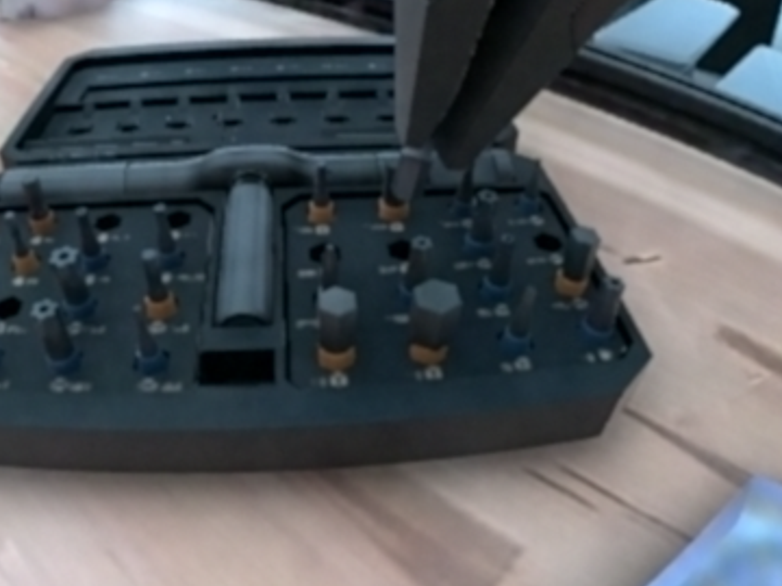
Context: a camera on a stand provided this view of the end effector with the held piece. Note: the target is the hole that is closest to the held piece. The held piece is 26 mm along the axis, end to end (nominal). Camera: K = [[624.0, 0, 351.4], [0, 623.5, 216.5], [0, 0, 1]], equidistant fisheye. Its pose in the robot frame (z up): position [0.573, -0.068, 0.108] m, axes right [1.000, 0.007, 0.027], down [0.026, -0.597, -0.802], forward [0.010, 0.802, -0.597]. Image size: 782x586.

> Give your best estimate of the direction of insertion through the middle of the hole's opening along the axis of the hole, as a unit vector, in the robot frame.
[0.00, 0.00, -1.00]

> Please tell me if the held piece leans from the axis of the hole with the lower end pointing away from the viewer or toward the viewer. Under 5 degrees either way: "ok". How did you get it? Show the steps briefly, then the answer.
If it were straight, the held piece would be seen about 56° from end-on
It's seen about 72° from end-on
Its rear end leans 72 - 56 = 16° away from the viewer, so its lower end points toward the viewer
Answer: toward

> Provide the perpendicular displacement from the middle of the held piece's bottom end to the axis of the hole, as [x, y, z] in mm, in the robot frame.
[0.6, -1.9, 0.0]

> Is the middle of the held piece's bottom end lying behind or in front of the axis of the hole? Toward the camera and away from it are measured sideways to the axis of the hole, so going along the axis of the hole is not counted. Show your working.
Lower end at (405, 196), hole at (403, 250)
Gap along the axis ≈ 13.7 mm
Pushed straight in, it lands at (400, 244)
Its miss has a component of 4.9 px away from the viewer
Scale that way ≈ 2.75 px/mm
Offset = 4.9 / 2.75 = 1.8 mm
Answer: behind

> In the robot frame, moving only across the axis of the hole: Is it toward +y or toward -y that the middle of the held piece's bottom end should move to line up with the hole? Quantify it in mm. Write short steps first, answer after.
Move to the right ≈ 0.8 mm, along [0.99, -0.12, 0.00]
Move away from the viewer ≈ -1.8 mm, along [0.12, 0.99, 0.00]
y: 0.8 × -0.12 + -1.8 × 0.99 = -1.9 mm
Answer: 1.9 mm -y

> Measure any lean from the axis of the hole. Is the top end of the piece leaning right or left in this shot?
Right.

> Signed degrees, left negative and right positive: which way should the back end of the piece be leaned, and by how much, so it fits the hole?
-11°
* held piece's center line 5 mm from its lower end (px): (411, 174)
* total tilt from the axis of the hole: 20 degrees
